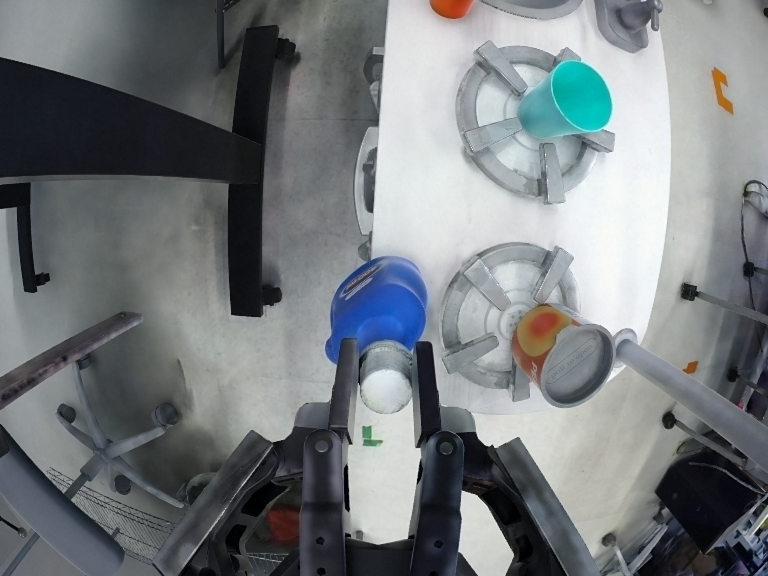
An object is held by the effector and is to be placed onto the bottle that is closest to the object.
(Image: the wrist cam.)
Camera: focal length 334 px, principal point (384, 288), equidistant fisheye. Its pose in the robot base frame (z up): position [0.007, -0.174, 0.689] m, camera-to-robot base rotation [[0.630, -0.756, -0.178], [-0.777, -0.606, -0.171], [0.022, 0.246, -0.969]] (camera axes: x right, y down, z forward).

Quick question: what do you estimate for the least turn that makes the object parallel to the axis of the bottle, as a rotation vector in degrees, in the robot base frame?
[3, -2, 0]

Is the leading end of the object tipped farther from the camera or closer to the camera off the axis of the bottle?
farther

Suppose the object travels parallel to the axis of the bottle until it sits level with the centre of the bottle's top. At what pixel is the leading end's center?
(384, 347)

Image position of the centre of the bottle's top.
(374, 348)

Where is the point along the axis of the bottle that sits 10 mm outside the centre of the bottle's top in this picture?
(374, 357)

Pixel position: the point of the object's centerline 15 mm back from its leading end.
(385, 381)

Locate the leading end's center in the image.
(385, 366)

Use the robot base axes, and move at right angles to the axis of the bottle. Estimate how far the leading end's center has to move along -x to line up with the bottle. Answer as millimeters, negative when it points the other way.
4

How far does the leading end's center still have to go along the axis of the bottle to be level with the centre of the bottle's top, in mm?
20 mm

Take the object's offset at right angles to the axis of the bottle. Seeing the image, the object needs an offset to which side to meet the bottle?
The left

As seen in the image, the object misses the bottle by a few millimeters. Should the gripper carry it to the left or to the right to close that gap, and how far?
To the left, 5 mm

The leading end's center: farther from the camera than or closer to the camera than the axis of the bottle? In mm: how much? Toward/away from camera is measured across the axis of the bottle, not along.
0 mm

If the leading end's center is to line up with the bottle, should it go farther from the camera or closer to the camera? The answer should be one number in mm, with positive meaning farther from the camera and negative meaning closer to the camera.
0

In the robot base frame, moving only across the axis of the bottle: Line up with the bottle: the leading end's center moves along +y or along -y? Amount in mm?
4 mm +y

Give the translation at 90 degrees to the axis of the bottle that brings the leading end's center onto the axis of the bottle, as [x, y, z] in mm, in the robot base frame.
[-3.6, 3.5, 0.0]

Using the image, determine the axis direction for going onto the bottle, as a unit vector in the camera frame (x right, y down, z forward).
[-0.02, -0.25, 0.97]

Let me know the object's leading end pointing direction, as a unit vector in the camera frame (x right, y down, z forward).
[0.00, -0.18, 0.98]
